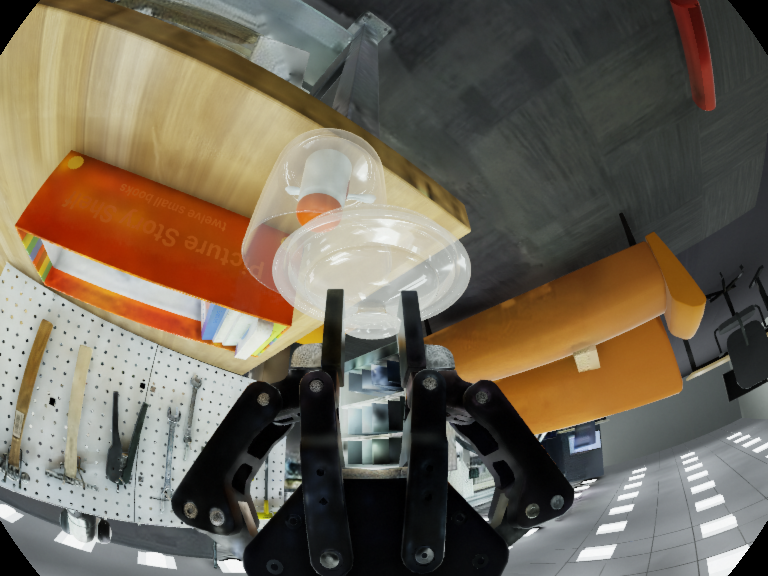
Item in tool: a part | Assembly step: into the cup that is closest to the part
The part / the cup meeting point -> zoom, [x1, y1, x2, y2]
[170, 0, 630, 460]
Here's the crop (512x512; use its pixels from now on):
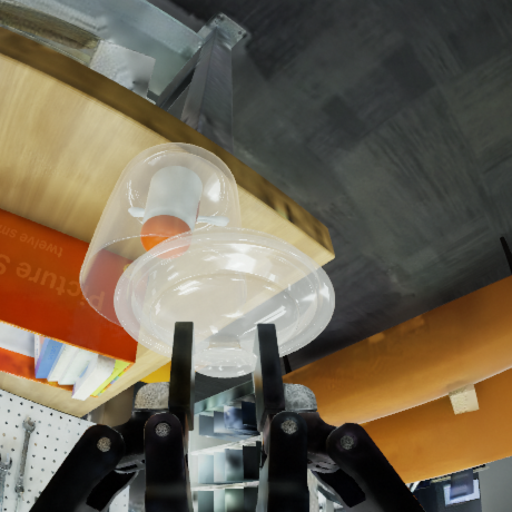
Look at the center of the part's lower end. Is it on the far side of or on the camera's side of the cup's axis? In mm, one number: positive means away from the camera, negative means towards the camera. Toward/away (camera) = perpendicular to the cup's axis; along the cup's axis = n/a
-25.5
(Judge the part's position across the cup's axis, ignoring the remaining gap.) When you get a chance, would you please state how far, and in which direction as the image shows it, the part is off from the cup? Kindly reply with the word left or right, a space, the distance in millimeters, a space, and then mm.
right 30.0 mm
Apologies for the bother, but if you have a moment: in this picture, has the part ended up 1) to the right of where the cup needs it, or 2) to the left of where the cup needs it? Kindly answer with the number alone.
1
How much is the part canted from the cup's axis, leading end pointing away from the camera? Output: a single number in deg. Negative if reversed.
+1
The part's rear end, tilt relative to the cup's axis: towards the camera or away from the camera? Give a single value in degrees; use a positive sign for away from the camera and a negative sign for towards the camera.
-1
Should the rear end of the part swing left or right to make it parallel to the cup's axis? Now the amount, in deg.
0°
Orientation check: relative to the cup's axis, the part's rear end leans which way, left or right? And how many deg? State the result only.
0°
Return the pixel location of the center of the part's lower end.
(224, 297)
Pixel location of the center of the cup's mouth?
(162, 295)
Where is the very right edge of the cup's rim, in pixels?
(243, 301)
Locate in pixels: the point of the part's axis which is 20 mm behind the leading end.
(224, 336)
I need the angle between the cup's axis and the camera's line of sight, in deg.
55
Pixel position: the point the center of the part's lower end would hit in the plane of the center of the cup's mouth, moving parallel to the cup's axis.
(224, 268)
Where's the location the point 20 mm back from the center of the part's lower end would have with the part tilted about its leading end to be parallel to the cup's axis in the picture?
(224, 336)
